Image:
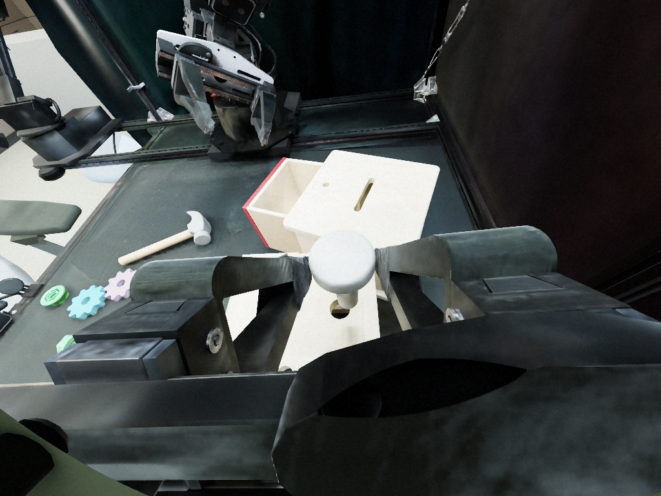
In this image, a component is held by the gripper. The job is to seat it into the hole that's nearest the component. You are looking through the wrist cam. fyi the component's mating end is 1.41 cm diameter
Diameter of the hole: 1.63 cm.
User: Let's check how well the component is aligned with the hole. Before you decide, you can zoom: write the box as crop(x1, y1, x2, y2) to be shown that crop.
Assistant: crop(290, 240, 390, 340)
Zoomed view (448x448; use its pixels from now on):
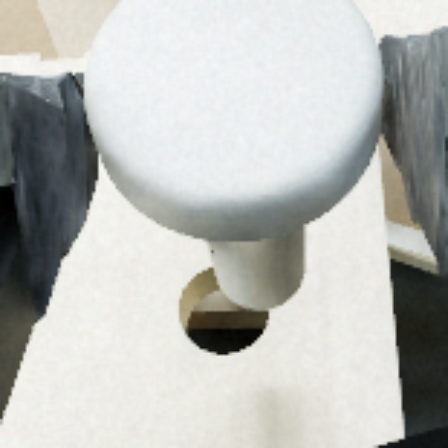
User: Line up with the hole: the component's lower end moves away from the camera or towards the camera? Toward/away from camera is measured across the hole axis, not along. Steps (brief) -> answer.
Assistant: Bottom at (260, 268), hole at (224, 308)
Gap along the axis ≈ 28.3 mm
Pushed straight in, it lands at (270, 331)
Its miss has a component of 31.3 px towards the camera
Scale that way ≈ 5.56 px/mm
Offset = 31.3 / 5.56 = 5.6 mm
So: away
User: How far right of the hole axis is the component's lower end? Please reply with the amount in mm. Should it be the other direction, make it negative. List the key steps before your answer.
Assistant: Bottom at (260, 268), hole at (224, 308)
Gap along the axis ≈ 28.3 mm
Pushed straight in, it lands at (270, 331)
Its miss has a component of 40.7 px right
Scale that way ≈ 5.67 px/mm
Offset = 40.7 / 5.67 = 7.2 mm
So: 7.2
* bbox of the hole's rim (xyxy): [178, 265, 270, 354]
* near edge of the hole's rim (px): (232, 353)
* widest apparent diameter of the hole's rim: 92 px
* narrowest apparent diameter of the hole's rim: 89 px
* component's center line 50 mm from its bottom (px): (233, 91)
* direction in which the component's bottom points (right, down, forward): [0.12, 0.58, 0.81]
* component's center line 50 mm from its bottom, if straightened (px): (234, 97)
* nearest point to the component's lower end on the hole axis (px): (208, 243)
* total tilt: 1°
